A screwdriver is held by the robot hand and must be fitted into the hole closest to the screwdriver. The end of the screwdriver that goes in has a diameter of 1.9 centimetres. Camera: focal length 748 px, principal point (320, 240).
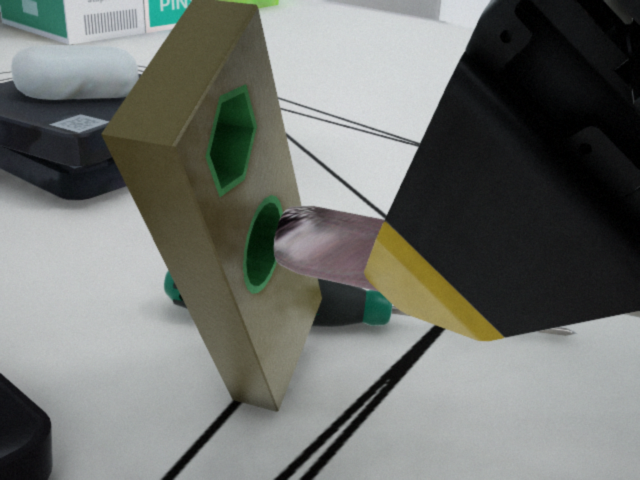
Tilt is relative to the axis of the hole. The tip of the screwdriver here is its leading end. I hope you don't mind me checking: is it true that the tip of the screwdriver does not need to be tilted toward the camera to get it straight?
Yes
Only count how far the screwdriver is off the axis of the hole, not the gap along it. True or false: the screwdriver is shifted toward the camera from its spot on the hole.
True
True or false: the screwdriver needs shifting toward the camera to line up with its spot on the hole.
False
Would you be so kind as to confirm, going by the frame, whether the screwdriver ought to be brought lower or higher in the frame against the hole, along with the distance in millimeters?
Lower, 3.6 mm
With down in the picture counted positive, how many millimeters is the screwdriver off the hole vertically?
-3.6 mm
